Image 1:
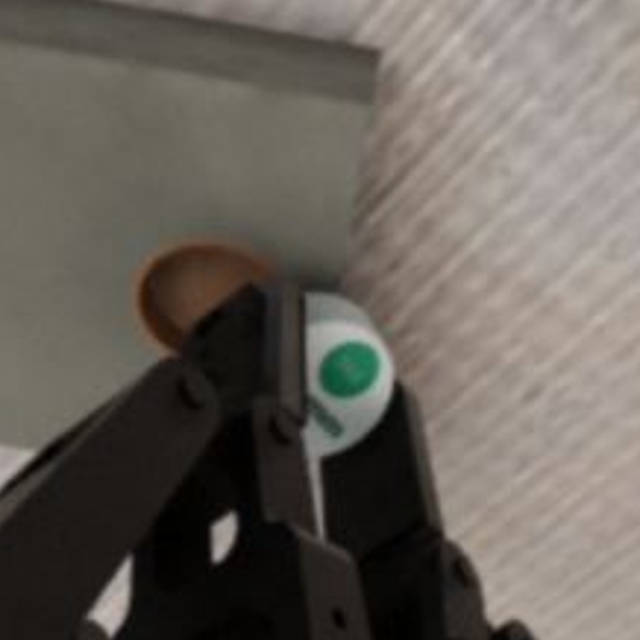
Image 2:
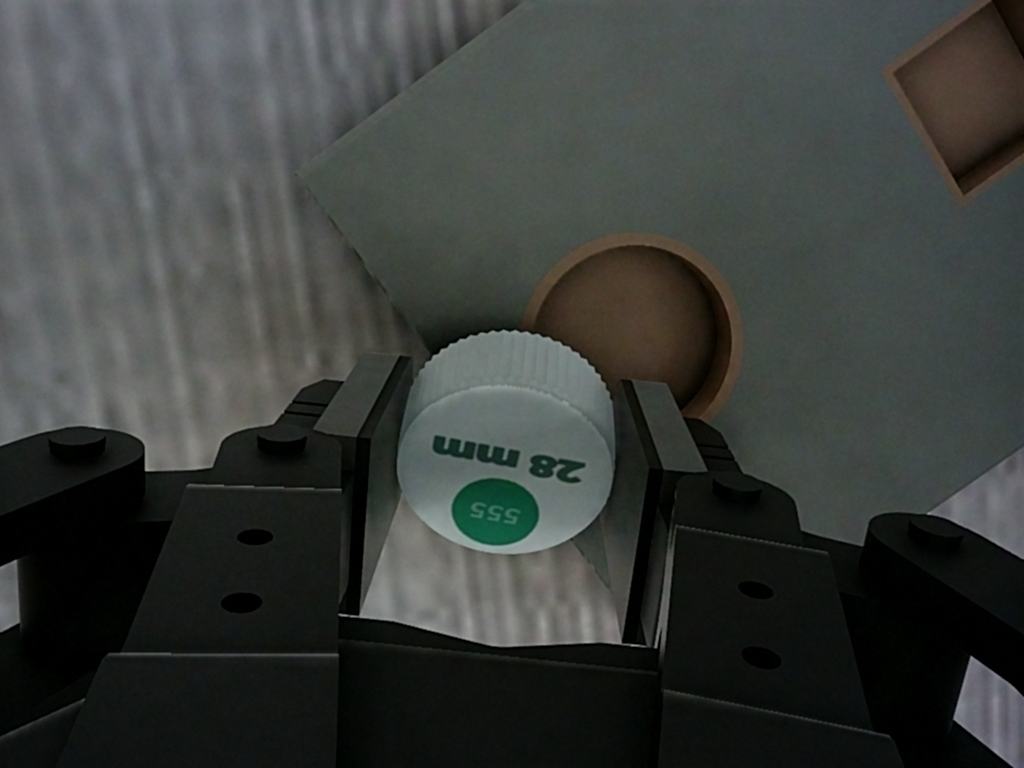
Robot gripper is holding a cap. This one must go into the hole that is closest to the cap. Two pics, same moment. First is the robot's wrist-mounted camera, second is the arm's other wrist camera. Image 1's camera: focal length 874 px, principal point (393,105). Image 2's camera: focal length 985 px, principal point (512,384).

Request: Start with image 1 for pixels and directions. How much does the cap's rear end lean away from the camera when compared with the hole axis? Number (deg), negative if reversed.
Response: -15

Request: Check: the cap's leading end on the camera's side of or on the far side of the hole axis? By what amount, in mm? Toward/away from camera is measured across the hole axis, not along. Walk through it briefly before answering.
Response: Image 1: leading end at (305,359), hole at (212,307)
Image 2: leading end at (509,419), hole at (632,348)
Let g be the gap along the axis, d the offset away from image 1's camera, and s the offset to the right in image 1
s ≈ 21.7 mm
In image 1 it looks 4.4 mm out along the axis: 0.64 g + 0.77 d - 0.07 s = 4.4
In image 2 it looks -7.3 mm out along the axis: 0.27 g - 0.9 d - 0.35 s = -7.3
Solving: g = 7.1 mm, d = 1.8 mm
Answer: Far side, 1.8 mm

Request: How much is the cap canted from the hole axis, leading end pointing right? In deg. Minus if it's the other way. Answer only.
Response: -17
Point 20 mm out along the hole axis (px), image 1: (189,371)
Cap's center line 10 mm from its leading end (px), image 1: (317,385)
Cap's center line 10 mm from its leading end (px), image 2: (506,460)
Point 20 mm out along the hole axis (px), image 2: (663,373)
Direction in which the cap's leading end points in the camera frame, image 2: [0.05, -0.54, 0.84]
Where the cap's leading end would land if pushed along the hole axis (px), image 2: (505,409)
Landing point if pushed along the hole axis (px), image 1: (309,337)

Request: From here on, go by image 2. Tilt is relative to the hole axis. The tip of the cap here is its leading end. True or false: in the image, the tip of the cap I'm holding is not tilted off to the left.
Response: True

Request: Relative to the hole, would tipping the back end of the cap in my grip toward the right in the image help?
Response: Yes
